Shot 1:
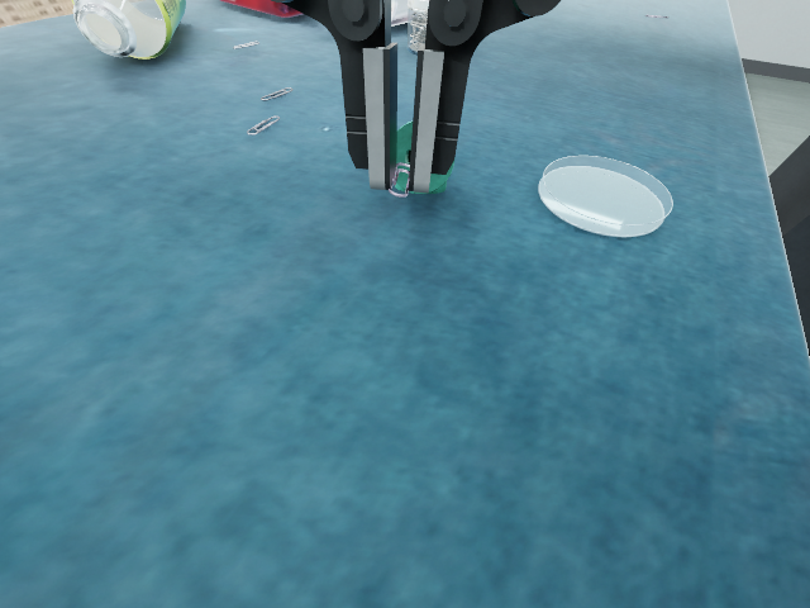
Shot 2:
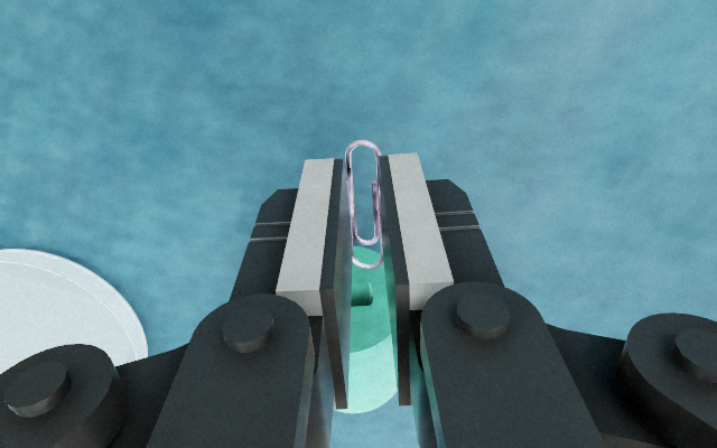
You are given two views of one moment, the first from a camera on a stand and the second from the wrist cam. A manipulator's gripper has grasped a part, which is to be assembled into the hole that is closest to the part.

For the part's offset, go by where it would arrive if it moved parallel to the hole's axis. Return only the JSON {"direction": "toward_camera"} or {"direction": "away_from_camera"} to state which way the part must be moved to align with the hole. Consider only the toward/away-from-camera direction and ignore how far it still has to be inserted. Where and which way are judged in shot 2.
{"direction": "toward_camera"}

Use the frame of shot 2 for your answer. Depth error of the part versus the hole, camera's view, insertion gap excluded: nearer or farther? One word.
farther

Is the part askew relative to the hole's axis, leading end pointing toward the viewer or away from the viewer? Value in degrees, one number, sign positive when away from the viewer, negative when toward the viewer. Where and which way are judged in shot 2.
-16

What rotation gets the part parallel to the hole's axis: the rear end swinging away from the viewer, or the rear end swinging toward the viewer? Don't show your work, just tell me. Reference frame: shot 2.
Toward

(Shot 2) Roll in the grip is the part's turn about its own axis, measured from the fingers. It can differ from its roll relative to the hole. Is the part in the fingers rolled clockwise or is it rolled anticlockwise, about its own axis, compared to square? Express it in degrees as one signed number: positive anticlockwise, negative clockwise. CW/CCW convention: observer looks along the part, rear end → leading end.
-12

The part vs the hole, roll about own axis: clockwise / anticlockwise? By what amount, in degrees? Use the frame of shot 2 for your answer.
Clockwise, 13°

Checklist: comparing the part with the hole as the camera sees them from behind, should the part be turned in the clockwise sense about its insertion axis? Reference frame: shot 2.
No
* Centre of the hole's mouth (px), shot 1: (420,158)
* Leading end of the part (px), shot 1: (406,164)
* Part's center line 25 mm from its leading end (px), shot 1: (399,191)
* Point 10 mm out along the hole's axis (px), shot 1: (420,159)
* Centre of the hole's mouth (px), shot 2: (344,295)
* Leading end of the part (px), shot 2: (368,268)
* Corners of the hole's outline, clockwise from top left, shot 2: (315,285), (372,282), (373,305), (315,308)
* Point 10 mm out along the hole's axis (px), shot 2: (340,268)
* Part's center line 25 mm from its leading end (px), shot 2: (360,160)
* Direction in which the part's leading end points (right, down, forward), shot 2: [0.06, 0.83, 0.56]
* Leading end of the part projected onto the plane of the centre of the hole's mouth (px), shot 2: (369,285)
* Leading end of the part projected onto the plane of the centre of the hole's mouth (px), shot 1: (407,163)

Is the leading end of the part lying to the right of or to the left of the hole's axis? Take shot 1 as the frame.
Left

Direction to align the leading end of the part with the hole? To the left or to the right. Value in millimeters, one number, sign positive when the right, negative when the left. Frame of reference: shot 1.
5.6

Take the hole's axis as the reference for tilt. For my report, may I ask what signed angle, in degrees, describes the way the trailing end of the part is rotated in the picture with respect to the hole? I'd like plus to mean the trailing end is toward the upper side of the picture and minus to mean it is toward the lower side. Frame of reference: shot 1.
-16°

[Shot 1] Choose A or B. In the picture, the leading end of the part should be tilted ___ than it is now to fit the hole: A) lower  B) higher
A
